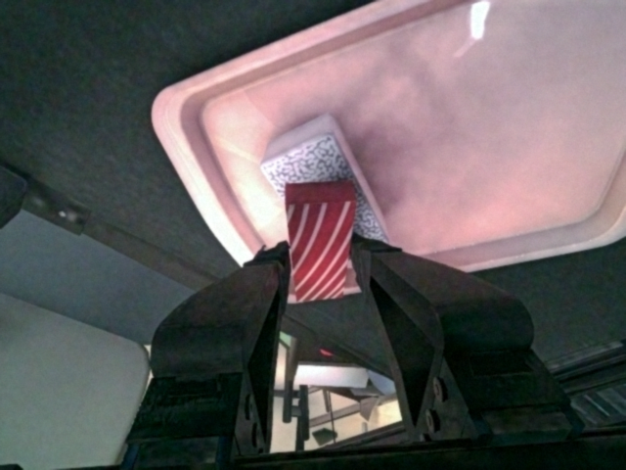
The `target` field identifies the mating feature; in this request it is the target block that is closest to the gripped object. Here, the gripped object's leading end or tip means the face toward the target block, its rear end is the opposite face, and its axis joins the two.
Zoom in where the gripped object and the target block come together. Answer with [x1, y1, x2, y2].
[150, 90, 450, 390]
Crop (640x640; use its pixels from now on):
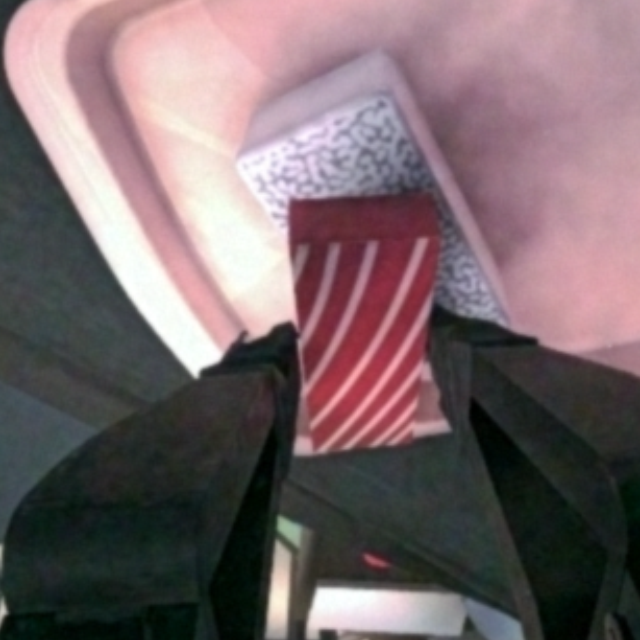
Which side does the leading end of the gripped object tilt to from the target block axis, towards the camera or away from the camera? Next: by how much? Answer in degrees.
Towards, 13°
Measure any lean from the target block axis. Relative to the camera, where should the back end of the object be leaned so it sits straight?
Toward the camera
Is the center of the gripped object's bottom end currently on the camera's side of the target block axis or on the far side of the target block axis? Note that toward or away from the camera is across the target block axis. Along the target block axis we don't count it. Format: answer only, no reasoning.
Far side
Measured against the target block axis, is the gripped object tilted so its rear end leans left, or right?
Right
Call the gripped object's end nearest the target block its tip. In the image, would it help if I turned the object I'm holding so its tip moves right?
Yes
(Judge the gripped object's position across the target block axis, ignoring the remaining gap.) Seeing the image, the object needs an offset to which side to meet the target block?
The right
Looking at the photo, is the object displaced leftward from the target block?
Yes
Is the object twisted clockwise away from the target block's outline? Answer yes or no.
Yes
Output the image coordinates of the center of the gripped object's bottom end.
(359, 321)
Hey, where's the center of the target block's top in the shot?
(383, 259)
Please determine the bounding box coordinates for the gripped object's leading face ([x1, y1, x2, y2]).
[288, 187, 431, 409]
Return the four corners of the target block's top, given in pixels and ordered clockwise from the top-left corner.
(225, 165), (388, 86), (515, 337), (380, 382)
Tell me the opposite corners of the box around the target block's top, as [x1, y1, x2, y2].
[225, 86, 515, 382]
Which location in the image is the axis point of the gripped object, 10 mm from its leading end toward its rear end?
(362, 361)
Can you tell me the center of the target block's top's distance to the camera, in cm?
15.8 cm
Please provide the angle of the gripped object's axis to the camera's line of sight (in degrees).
55°
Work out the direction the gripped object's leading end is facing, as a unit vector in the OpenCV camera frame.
[-0.06, -0.81, 0.59]
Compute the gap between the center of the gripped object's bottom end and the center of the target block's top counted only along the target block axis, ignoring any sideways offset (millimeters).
15 mm
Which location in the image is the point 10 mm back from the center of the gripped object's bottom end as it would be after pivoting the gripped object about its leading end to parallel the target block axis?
(358, 355)
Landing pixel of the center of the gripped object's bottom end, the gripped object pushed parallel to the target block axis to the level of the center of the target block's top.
(361, 277)
